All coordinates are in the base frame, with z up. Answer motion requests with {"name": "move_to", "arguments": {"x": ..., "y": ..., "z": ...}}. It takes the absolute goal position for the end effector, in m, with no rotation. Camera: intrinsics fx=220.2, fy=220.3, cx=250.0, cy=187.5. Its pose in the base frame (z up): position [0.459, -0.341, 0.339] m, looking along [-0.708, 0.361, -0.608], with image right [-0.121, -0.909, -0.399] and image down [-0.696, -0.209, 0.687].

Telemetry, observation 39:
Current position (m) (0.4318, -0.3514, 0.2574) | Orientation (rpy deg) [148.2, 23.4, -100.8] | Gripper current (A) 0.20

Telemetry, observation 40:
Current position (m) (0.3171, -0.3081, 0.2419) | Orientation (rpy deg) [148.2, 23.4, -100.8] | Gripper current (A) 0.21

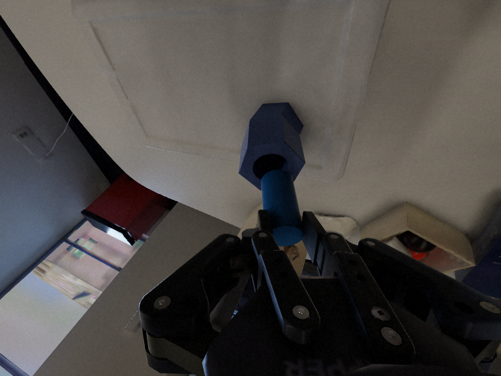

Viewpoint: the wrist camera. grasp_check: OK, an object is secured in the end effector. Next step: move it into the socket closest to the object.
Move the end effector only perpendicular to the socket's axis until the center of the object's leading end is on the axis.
{"name": "move_to", "arguments": {"x": 0.3251, "y": -0.3037, "z": 0.2436}}
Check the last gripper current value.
0.21 A
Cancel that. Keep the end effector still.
{"name": "move_to", "arguments": {"x": 0.3171, "y": -0.3081, "z": 0.2419}}
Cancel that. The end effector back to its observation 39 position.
{"name": "move_to", "arguments": {"x": 0.4318, "y": -0.3514, "z": 0.2574}}
